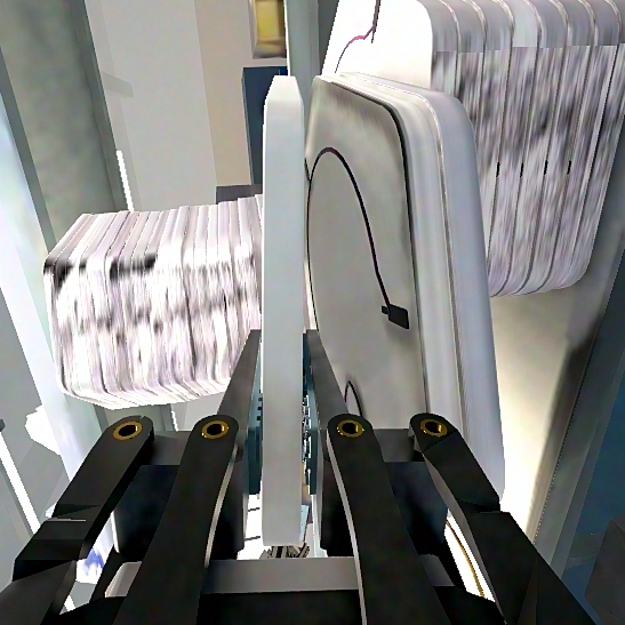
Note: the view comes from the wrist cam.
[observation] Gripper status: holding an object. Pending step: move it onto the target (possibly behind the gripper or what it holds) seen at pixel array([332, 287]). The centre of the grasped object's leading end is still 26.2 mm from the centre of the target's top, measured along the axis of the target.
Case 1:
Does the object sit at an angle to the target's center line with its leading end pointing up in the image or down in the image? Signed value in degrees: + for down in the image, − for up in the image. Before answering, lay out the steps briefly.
Leading end at [293, 292]
10 mm back along its center line: [277, 292]
If it were straight, that would be at [277, 294]
The difference has a component of 1.9 px up in the image
At about 1.59 px/mm, that's 1.9 / 1.59 = 1.2 mm
Its rear end leans asin(1.2 / 10) = 7° that way, so its leading end points down in the image
=> +7

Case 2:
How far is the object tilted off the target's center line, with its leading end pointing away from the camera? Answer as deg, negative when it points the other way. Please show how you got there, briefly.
If it were straight, the object would be seen about 84° from end-on
It's seen about 89° from end-on
Its rear end leans 89 - 84 = 5° away from the camera, so its leading end points towards the camera
=> -5

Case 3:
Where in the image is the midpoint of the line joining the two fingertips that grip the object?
[283, 358]

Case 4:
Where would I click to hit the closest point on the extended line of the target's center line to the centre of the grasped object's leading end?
[292, 292]

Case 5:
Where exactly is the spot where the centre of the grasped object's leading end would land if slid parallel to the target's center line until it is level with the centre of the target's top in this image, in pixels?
[333, 288]

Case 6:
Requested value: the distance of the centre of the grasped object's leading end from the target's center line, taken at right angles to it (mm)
2.6 mm
